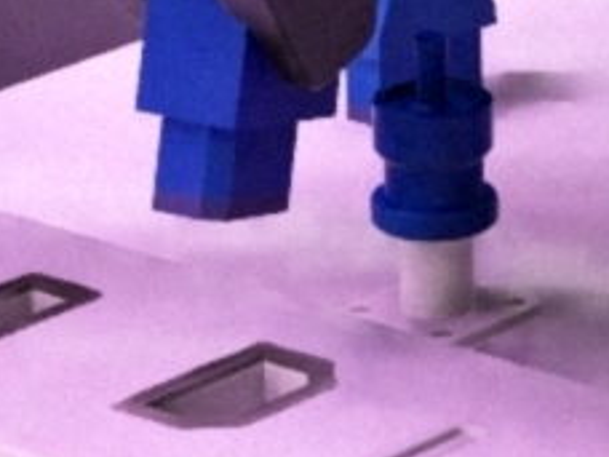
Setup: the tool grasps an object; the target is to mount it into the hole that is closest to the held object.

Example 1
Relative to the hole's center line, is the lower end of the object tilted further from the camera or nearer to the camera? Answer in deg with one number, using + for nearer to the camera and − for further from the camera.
10

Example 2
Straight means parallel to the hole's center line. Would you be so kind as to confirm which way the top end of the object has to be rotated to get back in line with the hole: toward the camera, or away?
Toward

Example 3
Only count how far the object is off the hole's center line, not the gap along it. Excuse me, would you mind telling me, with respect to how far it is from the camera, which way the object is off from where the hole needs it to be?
Too far from the camera

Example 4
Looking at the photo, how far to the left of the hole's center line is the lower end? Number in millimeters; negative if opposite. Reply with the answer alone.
0

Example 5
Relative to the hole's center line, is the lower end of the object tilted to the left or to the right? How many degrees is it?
left, 9°

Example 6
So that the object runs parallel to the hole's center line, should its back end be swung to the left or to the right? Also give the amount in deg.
left, 9°

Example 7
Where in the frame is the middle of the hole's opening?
(237, 389)

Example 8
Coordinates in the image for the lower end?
(224, 210)

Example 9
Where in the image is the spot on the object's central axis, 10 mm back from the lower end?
(235, 116)

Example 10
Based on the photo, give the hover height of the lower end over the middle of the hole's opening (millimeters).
19 mm

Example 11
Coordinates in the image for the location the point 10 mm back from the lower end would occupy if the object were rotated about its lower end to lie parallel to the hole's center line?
(220, 119)

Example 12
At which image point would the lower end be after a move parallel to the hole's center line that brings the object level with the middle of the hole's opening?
(233, 383)
